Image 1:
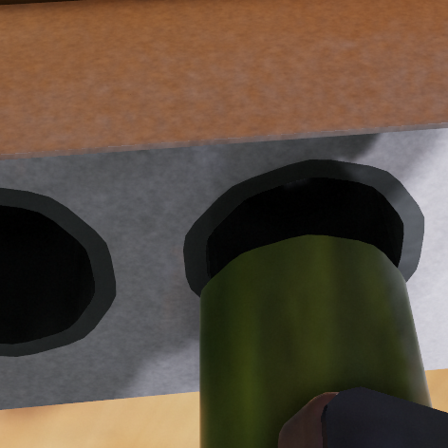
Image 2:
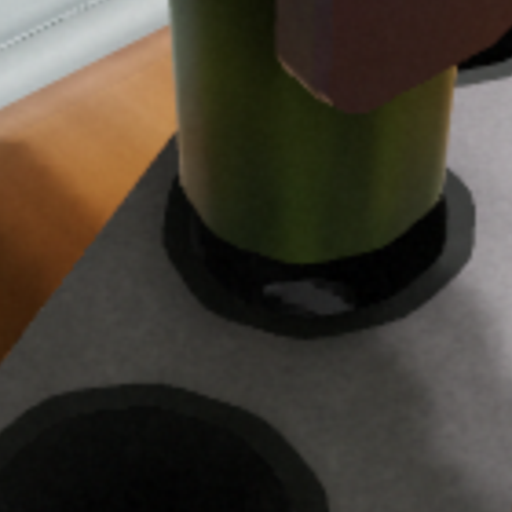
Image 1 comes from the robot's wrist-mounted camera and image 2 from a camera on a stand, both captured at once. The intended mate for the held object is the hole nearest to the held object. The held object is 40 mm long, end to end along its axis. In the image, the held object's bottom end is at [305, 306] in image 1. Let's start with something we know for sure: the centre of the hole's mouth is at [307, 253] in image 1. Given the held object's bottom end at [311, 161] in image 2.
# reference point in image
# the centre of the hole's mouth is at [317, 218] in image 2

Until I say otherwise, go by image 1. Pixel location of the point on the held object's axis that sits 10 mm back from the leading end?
[311, 370]
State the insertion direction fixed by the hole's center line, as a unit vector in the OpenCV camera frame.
[-0.11, -0.68, 0.73]
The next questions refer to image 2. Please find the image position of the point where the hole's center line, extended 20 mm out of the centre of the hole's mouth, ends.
[318, 70]
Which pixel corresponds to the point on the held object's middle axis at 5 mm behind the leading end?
[312, 125]
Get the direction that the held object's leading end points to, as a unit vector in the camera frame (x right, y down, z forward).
[-0.04, 0.79, 0.62]
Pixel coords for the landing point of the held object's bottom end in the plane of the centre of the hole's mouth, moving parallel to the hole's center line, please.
[311, 227]
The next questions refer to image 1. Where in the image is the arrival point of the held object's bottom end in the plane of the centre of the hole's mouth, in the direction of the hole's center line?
[295, 254]
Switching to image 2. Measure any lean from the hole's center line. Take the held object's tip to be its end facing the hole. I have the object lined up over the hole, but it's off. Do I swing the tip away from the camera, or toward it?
Toward the camera.
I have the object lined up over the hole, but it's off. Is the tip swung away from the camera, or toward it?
Away from the camera.
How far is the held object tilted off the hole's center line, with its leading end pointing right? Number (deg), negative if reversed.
-1
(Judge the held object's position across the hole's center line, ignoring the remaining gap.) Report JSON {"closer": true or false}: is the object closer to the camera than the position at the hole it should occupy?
{"closer": true}
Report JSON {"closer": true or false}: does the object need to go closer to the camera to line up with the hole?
{"closer": false}
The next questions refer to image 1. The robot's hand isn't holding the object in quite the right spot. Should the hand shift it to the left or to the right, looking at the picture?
It should shift it to the right.
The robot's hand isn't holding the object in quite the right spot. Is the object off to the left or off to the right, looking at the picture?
It's off to the left.
